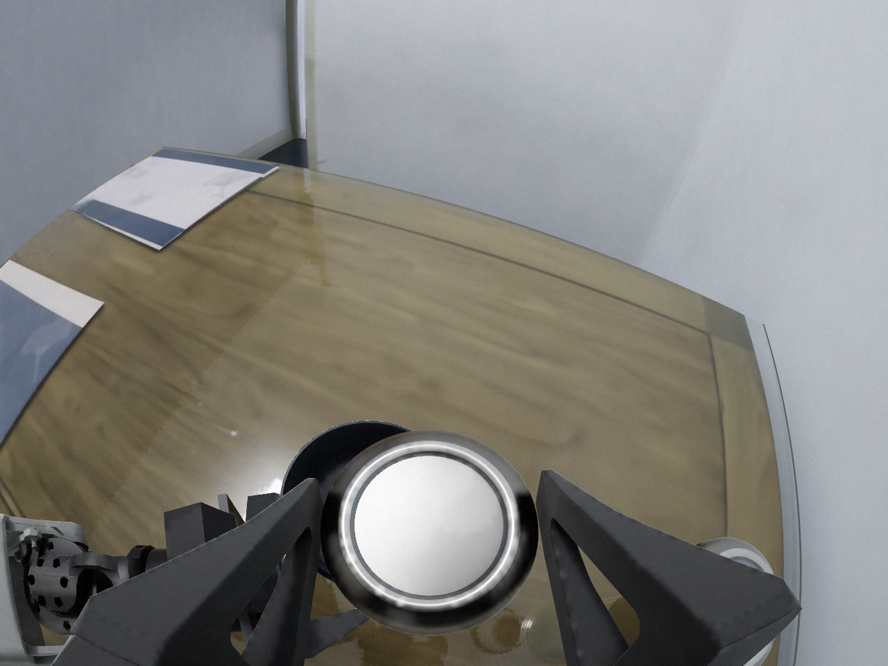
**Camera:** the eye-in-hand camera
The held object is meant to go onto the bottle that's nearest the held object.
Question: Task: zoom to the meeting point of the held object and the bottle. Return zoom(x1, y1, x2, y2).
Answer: zoom(190, 176, 680, 666)
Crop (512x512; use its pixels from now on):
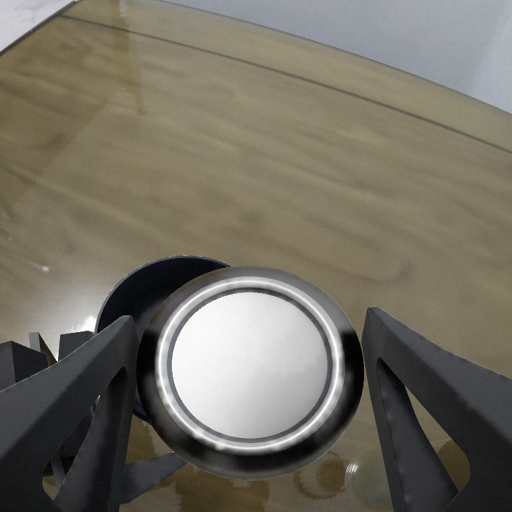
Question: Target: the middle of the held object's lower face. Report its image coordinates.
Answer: (250, 371)
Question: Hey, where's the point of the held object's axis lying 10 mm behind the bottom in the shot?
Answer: (249, 364)
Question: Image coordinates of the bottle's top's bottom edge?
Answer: (178, 431)
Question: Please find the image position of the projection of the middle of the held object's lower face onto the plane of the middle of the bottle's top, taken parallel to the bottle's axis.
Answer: (248, 375)
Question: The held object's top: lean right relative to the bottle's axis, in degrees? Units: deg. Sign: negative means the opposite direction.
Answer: -5
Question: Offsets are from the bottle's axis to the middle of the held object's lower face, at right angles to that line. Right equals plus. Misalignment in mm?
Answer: 19.5 mm
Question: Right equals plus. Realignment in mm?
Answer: -19.5 mm
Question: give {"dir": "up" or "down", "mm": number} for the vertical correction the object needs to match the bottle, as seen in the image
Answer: {"dir": "up", "mm": 11.3}
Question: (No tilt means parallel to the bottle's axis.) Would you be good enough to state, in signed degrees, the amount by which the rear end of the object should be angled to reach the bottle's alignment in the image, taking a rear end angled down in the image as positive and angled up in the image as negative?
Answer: -2°
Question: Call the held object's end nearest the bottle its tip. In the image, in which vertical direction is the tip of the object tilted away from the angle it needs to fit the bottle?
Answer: Up
